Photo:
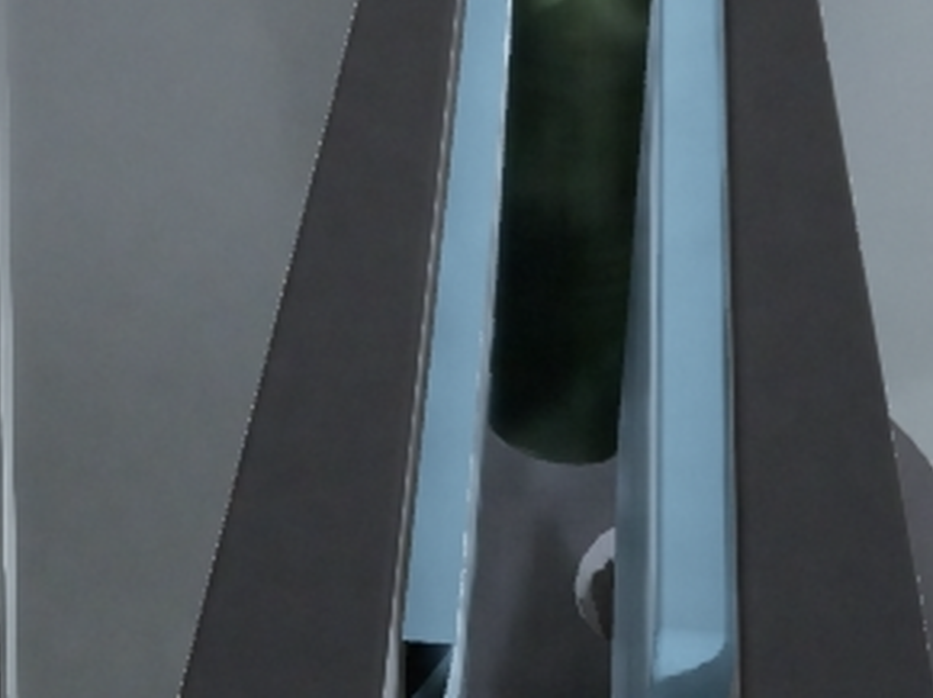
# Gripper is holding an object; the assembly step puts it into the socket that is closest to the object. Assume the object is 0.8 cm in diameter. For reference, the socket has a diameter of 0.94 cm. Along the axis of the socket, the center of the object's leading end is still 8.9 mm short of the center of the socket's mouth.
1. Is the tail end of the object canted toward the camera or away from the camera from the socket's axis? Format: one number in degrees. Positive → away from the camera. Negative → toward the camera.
+17
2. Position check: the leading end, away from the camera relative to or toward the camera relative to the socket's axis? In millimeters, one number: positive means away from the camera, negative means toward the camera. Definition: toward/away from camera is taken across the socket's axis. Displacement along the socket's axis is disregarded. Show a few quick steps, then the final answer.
Leading end at (556, 448), socket at (655, 580)
Gap along the axis ≈ 8.9 mm
Pushed straight in, it lands at (586, 547)
Its miss has a component of 50.5 px away from the camera
Scale that way ≈ 14.01 px/mm
Offset = 50.5 / 14.01 = 3.6 mm
=> +3.6
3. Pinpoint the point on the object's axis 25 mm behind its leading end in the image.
(585, 32)
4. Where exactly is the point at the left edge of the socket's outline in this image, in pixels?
(576, 603)
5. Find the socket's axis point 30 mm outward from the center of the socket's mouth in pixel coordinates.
(553, 203)
